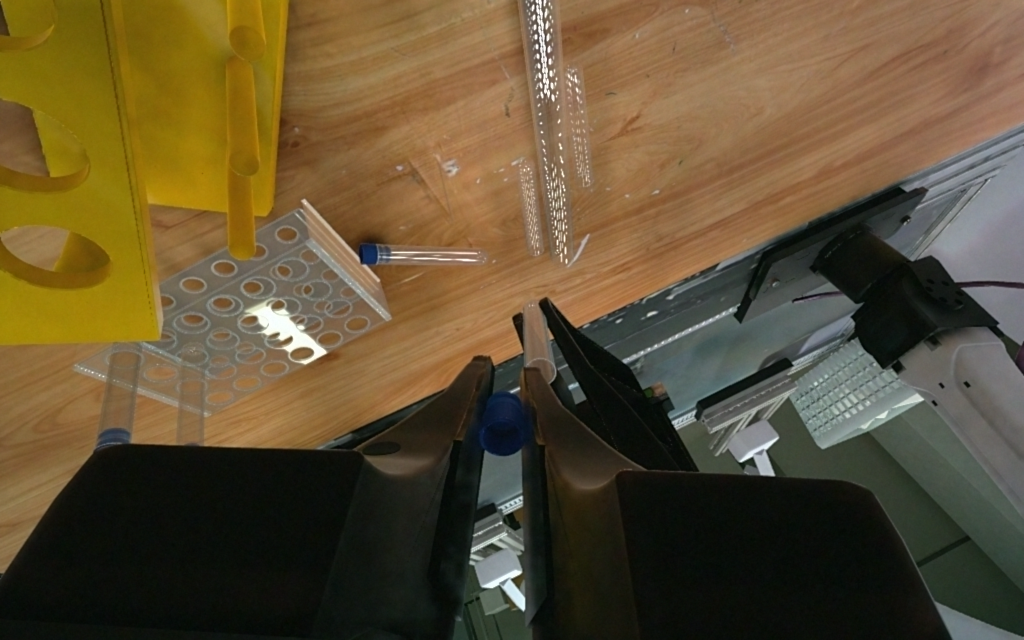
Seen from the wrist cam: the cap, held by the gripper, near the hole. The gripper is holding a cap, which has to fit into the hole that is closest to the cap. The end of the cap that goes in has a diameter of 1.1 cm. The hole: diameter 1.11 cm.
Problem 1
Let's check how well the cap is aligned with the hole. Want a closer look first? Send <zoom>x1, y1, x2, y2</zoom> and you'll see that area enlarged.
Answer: <zoom>420, 310, 600, 490</zoom>
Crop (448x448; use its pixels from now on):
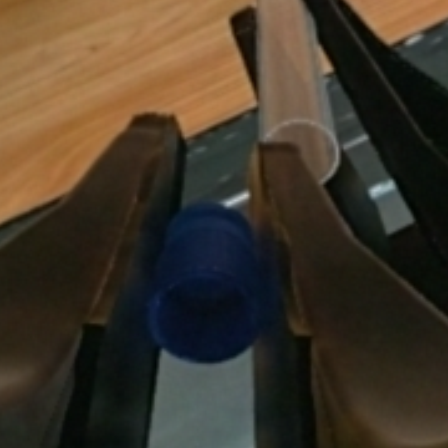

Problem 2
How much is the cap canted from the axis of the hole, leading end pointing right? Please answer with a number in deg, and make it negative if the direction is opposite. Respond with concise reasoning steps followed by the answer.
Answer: Leading end at [210, 233]
10 mm back along its center line: [207, 282]
If it were straight, that would be at [208, 279]
The difference has a component of 1.2 px left
At about 8.57 px/mm, that's 1.2 / 8.57 = 0.1 mm
Its back end leans asin(0.1 / 10) = 1° that way, so its leading end points right
=> 1

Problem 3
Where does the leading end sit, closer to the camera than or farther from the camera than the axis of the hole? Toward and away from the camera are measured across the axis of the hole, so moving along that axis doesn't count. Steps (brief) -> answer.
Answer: Leading end at [210, 233], hole at [299, 155]
Gap along the axis ≈ 30.3 mm
Pushed straight in, it lands at [215, 126]
Its miss has a component of 31.2 px closer to the camera
Scale that way ≈ 5.88 px/mm
Offset = 31.2 / 5.88 = 5.3 mm
=> Closer

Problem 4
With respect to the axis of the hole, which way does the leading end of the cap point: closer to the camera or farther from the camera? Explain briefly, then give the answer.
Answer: If it were straight, the cap would be seen about 32° from end-on
It's seen about 34° from end-on
Its back end leans 34 - 32 = 2° farther from the camera, so its leading end points closer to the camera
=> Closer

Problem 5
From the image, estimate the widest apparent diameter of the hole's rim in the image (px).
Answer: 74 px

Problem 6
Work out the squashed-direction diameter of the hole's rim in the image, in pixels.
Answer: 66 px

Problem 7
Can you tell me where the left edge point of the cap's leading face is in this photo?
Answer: [166, 234]

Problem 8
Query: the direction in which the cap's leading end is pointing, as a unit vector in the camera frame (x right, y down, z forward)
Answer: [0.02, -0.39, 0.92]

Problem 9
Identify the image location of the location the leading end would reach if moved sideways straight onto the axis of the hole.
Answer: [311, 267]

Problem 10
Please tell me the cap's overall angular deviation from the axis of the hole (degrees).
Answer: 2°
